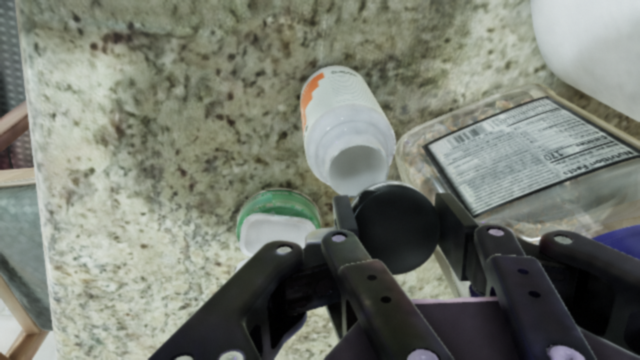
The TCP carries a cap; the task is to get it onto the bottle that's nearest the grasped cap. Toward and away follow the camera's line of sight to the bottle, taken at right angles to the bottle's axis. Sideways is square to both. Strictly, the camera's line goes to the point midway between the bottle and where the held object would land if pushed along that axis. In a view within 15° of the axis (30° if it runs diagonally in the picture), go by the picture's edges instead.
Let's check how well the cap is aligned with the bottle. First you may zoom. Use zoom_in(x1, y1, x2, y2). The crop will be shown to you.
zoom_in(290, 110, 480, 300)
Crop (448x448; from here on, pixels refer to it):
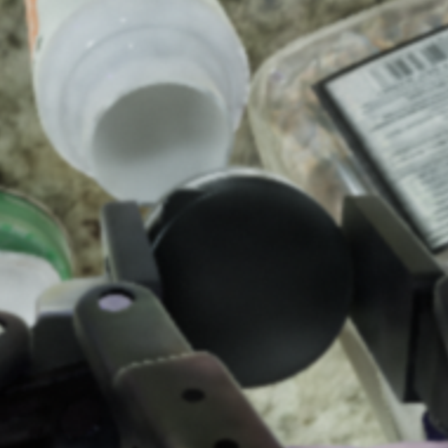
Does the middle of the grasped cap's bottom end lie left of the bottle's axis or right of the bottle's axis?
Right
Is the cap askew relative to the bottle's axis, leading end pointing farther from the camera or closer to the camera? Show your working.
If it were straight, the cap would be seen about 41° from end-on
It's seen about 18° from end-on
Its back end leans 41 - 18 = 23° closer to the camera, so its leading end points farther from the camera
Answer: Farther
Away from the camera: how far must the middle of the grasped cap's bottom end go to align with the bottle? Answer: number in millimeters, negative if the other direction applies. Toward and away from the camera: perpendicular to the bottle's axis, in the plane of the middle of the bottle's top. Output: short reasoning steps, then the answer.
Leading end at (232,266), bottle at (160,145)
Gap along the axis ≈ 24.1 mm
Pushed straight on, it lands at (206,197)
Its miss has a component of 64.3 px farther from the camera
Scale that way ≈ 3.84 px/mm
Offset = 64.3 / 3.84 = 16.7 mm
Answer: -16.7
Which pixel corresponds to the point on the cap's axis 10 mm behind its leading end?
(241,280)
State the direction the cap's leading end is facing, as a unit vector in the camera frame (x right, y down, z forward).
[0.02, -0.16, 0.99]
